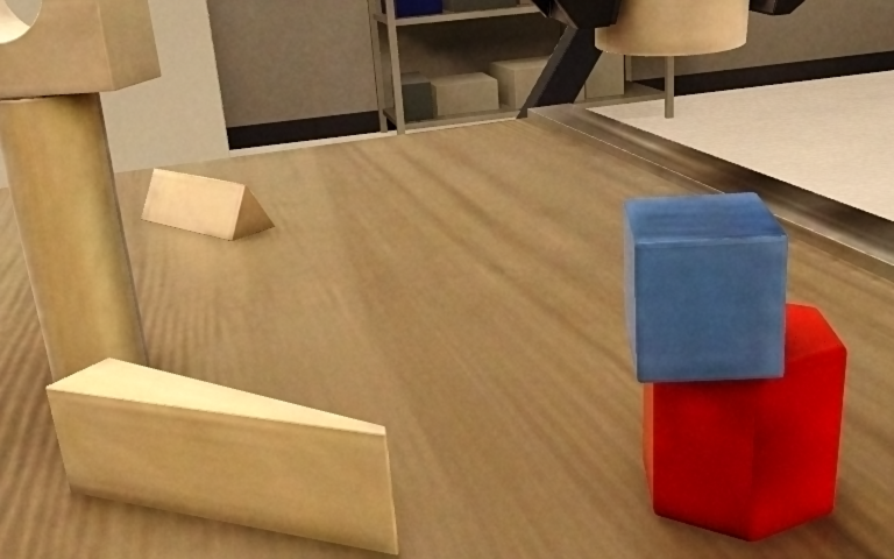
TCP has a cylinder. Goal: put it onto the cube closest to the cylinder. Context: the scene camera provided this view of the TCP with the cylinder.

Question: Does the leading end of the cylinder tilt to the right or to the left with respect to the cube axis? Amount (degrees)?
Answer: 2° left
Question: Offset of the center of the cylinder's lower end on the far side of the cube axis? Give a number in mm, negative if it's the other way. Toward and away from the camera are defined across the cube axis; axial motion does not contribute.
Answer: 11.4
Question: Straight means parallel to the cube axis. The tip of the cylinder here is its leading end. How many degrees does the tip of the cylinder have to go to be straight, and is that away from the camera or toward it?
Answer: 2°, toward the camera
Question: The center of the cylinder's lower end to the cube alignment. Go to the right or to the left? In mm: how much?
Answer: 6.3 mm right
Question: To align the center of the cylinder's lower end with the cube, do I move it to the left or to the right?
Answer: right
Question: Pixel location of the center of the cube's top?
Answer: [700, 214]
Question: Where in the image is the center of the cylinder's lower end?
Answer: [668, 43]
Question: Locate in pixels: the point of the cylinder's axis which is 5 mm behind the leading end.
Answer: [669, 17]
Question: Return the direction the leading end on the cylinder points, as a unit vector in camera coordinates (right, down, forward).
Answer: [0.06, 0.92, 0.38]
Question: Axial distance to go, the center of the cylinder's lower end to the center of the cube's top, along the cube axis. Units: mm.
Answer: 31.7 mm
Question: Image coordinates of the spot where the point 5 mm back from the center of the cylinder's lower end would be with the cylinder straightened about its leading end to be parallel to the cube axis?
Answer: [668, 17]
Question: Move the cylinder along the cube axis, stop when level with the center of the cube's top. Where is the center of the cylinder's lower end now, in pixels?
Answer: [668, 199]
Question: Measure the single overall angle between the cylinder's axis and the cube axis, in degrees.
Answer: 3
